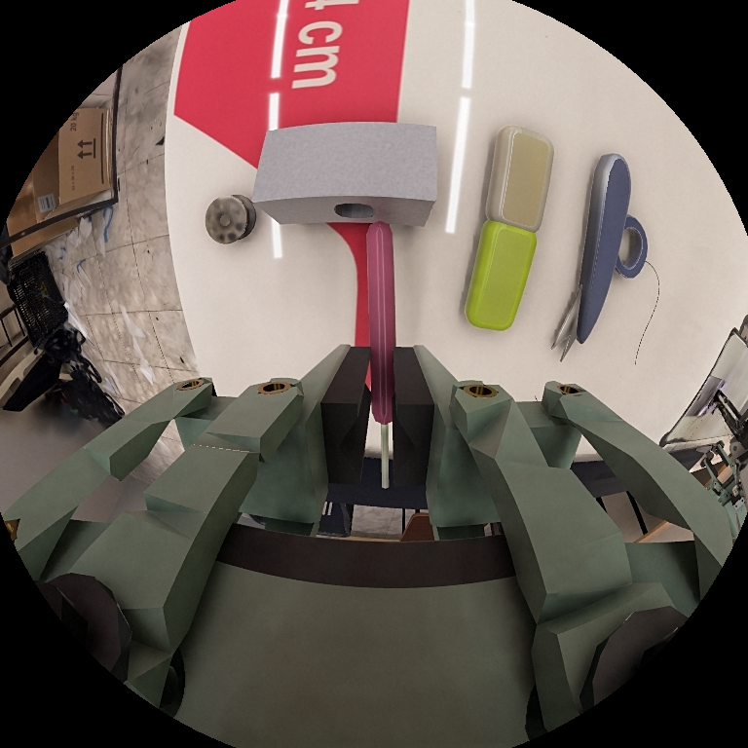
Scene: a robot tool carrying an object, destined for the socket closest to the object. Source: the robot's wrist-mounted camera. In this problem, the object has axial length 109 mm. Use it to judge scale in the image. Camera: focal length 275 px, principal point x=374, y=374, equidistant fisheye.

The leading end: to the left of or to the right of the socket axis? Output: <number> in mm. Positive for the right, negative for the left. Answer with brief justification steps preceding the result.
Leading end at x=379, y=221, socket at x=354, y=211
Gap along the axis ≈ 2.9 mm
Pushed straight in, it lands at x=379, y=215
Its miss has a component of 25.5 px to the right
Scale that way ≈ 2.63 px/mm
Offset = 25.5 / 2.63 = 9.7 mm
=> 9.7

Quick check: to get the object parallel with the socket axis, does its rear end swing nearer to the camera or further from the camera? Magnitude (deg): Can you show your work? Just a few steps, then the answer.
If it were straight, the object would be seen about 70° from end-on
It's seen about 68° from end-on
Its rear end leans 70 - 68 = 2° nearer to the camera, so its leading end points further from the camera
=> Further, 2°

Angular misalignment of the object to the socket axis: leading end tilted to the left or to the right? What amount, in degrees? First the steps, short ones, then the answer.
Leading end at x=379, y=221
50 mm back along its center line: x=383, y=350
If it were straight, that would be at x=370, y=349
The difference has a component of 11.8 px to the right
At about 2.64 px/mm, that's 11.8 / 2.64 = 4.5 mm
Its rear end leans asin(4.5 / 50) = 5° that way, so its leading end points to the left
=> Left, 5°

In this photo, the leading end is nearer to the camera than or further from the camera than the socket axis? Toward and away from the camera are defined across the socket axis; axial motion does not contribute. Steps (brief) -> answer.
Leading end at x=379, y=221, socket at x=354, y=211
Gap along the axis ≈ 2.9 mm
Pushed straight in, it lands at x=379, y=215
Its miss has a component of 2.5 px further from the camera
Scale that way ≈ 0.93 px/mm
Offset = 2.5 / 0.93 = 2.7 mm
=> Further
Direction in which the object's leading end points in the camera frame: [-0.03, -0.98, -0.17]
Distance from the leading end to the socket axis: 10.0 mm
